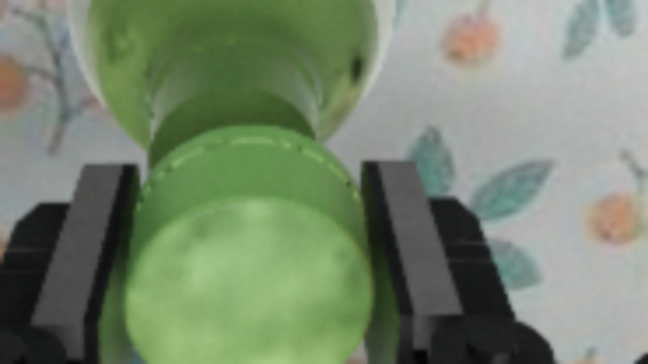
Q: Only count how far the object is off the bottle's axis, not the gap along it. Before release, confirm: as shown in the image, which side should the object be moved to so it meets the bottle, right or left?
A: Left

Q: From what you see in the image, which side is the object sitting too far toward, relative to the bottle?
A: The right

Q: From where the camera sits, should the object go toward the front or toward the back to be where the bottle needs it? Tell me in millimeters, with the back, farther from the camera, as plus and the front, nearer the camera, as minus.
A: +2 mm

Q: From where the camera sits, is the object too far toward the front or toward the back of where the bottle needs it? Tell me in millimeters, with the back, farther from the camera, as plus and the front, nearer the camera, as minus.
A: -2 mm

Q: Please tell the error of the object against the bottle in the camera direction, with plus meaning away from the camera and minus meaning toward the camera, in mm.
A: -2 mm
